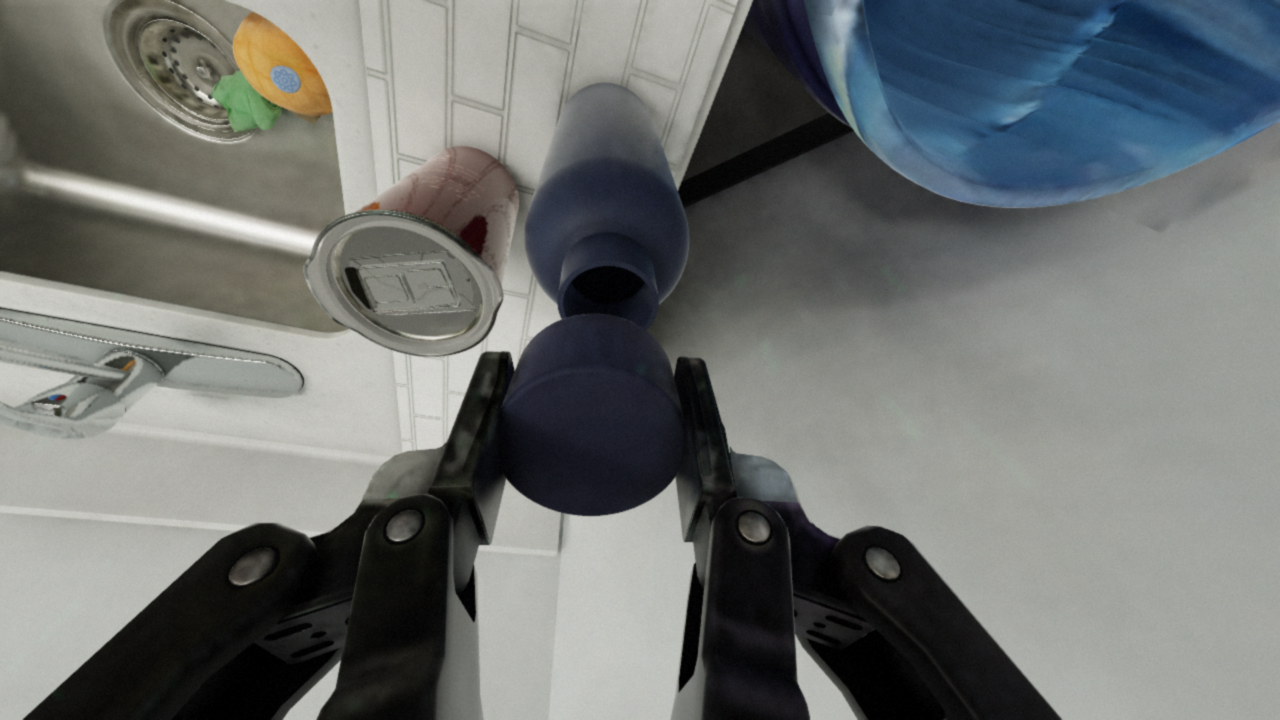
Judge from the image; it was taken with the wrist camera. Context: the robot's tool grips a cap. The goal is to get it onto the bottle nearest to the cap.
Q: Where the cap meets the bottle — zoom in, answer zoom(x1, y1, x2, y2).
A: zoom(370, 110, 780, 520)
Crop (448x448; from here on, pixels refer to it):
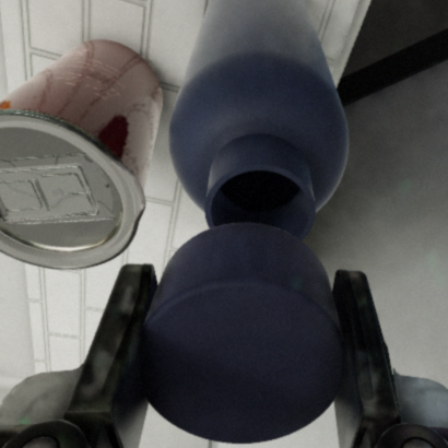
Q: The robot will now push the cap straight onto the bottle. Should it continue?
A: Not yet. Swing the cap's rear end 13° further from the camera, pivoting on its leading end. Shift the cap 4 mm to the right and 5 mm further from the camera. Then guide it straight on.
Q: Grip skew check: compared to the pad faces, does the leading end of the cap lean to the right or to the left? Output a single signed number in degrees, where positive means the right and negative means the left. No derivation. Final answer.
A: 0
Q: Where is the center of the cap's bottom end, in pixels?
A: (246, 299)
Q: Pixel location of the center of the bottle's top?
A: (260, 214)
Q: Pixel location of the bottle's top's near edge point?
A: (261, 164)
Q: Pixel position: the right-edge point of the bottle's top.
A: (315, 215)
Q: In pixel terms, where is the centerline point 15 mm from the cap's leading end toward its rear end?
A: (244, 335)
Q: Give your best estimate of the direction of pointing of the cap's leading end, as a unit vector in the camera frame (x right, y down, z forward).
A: [-0.06, -0.49, 0.87]
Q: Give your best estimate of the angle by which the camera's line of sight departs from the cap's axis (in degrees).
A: 32
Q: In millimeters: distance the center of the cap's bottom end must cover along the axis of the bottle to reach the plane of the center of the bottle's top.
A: 44 mm
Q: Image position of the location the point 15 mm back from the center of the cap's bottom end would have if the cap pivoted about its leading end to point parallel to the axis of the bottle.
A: (245, 346)
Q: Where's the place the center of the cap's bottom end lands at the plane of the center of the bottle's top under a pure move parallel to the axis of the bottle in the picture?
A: (248, 201)
